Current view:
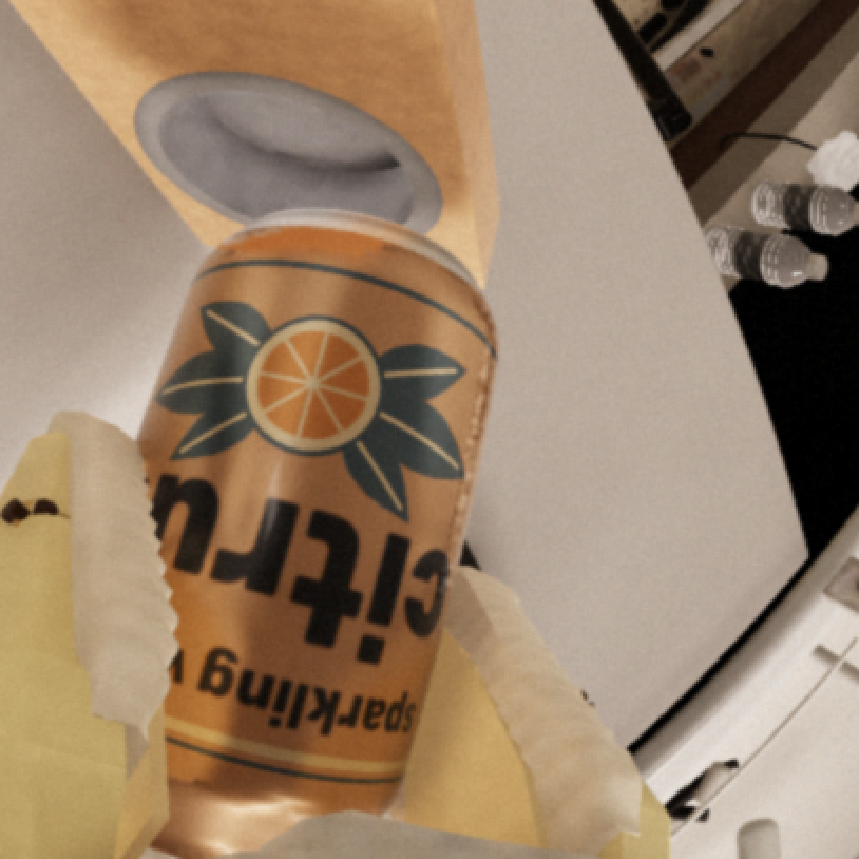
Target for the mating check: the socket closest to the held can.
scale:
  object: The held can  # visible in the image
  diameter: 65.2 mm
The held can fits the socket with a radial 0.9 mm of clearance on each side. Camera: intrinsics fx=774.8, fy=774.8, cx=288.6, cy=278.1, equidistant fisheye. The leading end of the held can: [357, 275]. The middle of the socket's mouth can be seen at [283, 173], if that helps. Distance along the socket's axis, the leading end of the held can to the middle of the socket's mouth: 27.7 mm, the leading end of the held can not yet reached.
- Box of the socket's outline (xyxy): [158, 90, 415, 239]
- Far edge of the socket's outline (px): [273, 226]
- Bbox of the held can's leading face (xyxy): [237, 204, 482, 331]
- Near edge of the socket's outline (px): [298, 101]
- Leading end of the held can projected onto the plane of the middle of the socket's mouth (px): [389, 167]

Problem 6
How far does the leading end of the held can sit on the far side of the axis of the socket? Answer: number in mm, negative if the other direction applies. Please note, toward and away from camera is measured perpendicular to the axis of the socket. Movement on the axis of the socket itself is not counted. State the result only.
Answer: -18.9

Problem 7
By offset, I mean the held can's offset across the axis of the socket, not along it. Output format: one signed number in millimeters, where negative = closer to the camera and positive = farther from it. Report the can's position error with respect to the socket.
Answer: -18.9

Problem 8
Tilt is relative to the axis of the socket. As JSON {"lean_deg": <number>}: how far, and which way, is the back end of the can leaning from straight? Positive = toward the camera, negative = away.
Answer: {"lean_deg": 4.4}

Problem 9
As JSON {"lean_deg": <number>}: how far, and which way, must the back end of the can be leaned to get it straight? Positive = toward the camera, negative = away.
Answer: {"lean_deg": -4.4}

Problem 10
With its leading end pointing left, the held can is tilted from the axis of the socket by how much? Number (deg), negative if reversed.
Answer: +1.1
